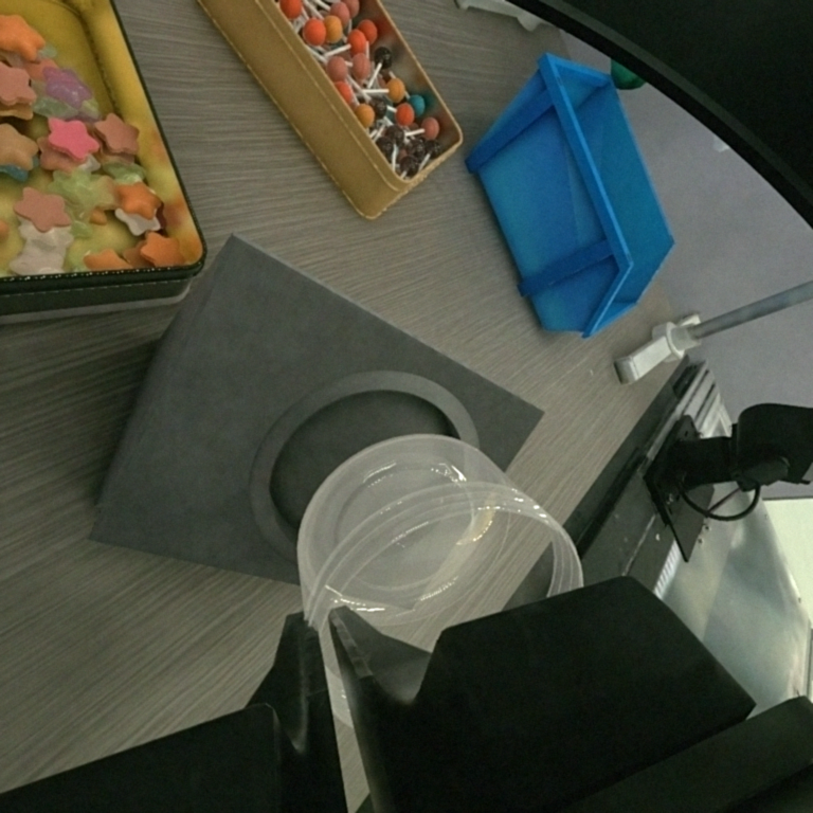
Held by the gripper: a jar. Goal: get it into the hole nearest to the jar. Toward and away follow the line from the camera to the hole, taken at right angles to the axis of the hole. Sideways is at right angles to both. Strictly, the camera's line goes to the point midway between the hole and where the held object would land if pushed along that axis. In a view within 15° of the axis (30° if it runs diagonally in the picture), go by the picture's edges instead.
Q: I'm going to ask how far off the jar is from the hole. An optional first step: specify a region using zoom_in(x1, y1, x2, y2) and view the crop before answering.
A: zoom_in(200, 350, 580, 730)
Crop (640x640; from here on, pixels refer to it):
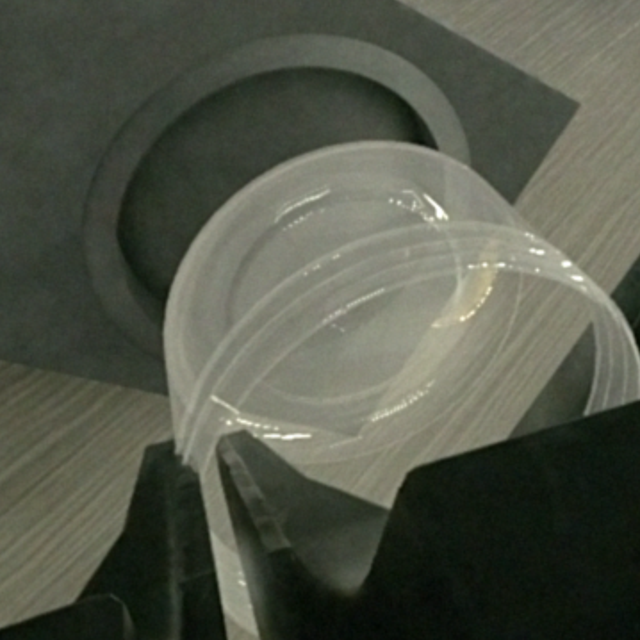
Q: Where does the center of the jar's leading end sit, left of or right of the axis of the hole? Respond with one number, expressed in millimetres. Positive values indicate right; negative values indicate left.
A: 4.1
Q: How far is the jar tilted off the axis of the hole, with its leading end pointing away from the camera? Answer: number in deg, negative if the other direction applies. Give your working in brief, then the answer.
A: If it were straight, the jar would be seen about 42° from end-on
It's seen about 39° from end-on
Its back end leans 42 - 39 = 3° towards the camera, so its leading end points away from the camera
So: 3
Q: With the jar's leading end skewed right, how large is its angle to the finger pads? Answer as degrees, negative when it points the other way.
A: 2
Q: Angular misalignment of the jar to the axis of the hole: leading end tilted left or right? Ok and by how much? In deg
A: 0°
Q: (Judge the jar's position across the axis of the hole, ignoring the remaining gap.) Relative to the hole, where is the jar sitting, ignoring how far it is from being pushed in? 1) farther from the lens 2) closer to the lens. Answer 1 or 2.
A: 1
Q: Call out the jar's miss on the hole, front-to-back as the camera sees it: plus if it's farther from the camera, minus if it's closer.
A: +9.2 mm
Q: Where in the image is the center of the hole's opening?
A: [291, 223]
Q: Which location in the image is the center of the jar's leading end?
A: [346, 295]
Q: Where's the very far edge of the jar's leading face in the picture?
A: [399, 405]
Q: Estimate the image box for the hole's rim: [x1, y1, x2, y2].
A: [117, 67, 444, 358]
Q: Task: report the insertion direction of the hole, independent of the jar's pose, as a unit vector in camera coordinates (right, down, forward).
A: [-0.31, -0.39, 0.87]
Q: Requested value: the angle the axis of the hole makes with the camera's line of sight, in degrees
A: 36
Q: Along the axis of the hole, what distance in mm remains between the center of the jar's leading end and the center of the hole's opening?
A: 21.8 mm
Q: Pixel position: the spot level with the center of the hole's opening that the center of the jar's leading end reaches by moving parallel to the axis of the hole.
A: [319, 242]
